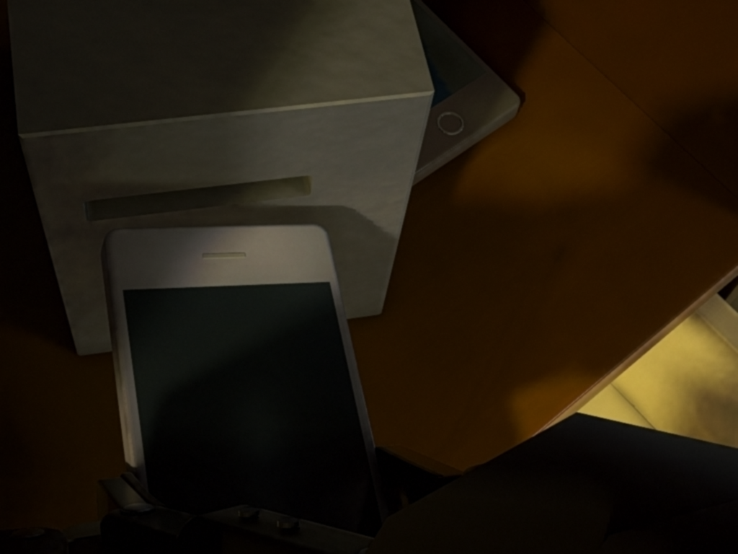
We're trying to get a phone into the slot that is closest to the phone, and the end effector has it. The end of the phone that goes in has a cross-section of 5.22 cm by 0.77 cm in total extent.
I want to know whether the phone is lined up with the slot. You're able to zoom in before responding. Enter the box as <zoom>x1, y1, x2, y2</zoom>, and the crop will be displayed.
<zoom>0, 80, 460, 540</zoom>
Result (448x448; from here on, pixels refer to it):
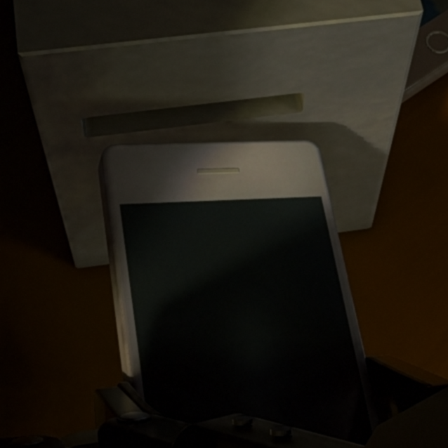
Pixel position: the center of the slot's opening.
[194, 115]
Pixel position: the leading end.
[210, 147]
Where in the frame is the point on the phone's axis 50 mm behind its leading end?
[245, 345]
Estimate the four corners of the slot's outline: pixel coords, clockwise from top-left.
[80, 118], [304, 92], [302, 112], [84, 137]
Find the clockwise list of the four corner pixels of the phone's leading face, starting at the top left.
[105, 140], [315, 138], [307, 154], [100, 157]
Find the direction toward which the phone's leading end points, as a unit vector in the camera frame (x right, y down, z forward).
[-0.21, -0.87, 0.45]
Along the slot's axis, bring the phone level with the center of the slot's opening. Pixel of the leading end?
[203, 105]
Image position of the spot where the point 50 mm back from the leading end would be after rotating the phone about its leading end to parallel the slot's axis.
[243, 345]
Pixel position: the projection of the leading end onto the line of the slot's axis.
[201, 157]
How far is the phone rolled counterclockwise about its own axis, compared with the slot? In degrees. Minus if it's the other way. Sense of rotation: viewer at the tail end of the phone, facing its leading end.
-13.2
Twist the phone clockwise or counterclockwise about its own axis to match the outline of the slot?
Counterclockwise
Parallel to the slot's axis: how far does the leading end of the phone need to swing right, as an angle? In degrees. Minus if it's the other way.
0.6
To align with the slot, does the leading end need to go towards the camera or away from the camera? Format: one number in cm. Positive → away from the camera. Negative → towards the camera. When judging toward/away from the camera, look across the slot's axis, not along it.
0.4
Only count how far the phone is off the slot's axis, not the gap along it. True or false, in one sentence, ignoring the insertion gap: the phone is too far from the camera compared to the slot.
False, it is not too far from the camera.
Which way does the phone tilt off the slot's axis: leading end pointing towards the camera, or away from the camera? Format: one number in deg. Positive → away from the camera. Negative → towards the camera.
0.1
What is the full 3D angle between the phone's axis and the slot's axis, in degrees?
0.6°
